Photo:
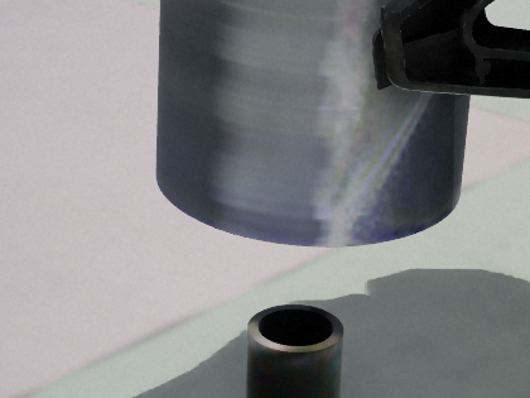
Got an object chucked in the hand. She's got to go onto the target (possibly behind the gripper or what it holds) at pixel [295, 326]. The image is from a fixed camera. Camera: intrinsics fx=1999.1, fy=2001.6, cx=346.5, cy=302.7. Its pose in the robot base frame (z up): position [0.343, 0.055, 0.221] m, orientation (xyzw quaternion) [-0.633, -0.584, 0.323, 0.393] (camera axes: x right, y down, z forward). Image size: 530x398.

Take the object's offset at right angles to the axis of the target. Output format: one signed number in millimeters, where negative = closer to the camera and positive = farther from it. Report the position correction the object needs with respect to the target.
4.6
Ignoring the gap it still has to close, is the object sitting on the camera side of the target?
Yes
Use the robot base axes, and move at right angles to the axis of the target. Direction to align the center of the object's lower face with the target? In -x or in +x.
-x
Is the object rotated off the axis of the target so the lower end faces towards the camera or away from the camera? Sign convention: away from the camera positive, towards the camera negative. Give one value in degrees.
-1
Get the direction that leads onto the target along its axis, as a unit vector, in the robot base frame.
[0.00, 0.00, -1.00]
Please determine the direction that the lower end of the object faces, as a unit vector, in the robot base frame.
[0.02, -0.02, -1.00]
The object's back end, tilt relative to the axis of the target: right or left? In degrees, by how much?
Right, 1°
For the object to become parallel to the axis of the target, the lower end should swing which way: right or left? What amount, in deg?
Right, 1°
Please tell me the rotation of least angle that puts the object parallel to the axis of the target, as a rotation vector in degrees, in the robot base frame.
[1, 1, 0]
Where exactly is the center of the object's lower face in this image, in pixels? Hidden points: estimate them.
(308, 180)
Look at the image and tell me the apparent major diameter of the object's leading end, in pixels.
305 px
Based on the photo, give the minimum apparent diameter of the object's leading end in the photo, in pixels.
126 px
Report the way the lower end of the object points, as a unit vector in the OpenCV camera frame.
[-0.07, 0.88, 0.47]
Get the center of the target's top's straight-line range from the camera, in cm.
37.4 cm
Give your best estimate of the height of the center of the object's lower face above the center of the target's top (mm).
32.5 mm
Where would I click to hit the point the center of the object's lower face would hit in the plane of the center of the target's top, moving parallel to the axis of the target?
(301, 339)
